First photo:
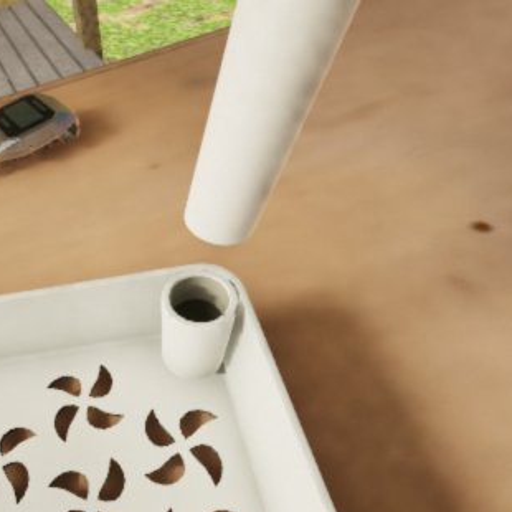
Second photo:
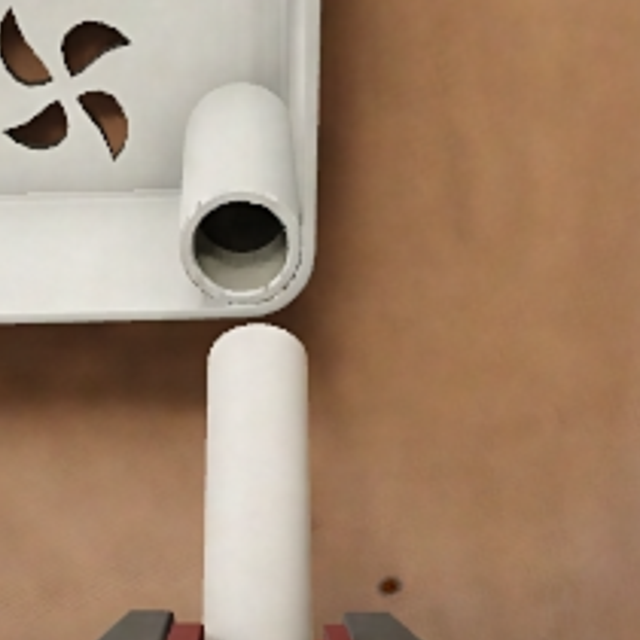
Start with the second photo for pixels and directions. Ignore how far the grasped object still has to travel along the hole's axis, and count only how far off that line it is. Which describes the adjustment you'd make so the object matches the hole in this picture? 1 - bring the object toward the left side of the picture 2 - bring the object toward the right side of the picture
1

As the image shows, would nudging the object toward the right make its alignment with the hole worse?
Yes

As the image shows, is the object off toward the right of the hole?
Yes

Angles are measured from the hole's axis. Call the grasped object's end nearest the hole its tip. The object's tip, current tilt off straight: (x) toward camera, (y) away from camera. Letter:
x

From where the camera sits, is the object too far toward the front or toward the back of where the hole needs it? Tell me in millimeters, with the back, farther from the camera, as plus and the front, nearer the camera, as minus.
+2.2 mm
